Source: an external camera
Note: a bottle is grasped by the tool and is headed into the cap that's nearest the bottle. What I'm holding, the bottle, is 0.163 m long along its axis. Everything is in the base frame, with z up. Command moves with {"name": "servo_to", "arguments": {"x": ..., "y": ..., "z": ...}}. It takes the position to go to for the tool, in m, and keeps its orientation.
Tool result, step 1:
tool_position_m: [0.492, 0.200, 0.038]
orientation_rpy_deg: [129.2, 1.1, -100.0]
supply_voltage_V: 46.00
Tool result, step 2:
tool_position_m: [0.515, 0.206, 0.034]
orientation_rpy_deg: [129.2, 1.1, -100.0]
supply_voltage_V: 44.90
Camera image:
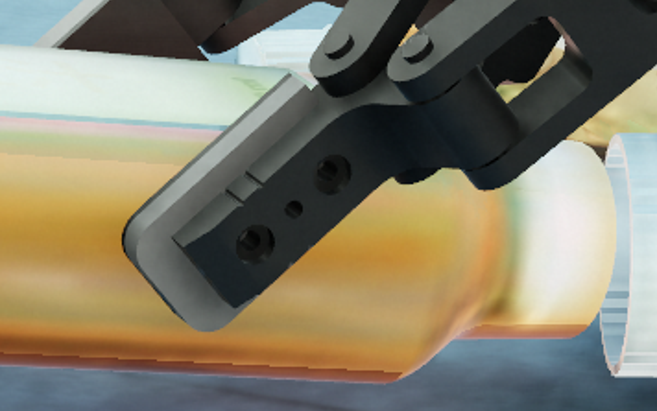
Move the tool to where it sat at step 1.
{"name": "servo_to", "arguments": {"x": 0.492, "y": 0.200, "z": 0.038}}
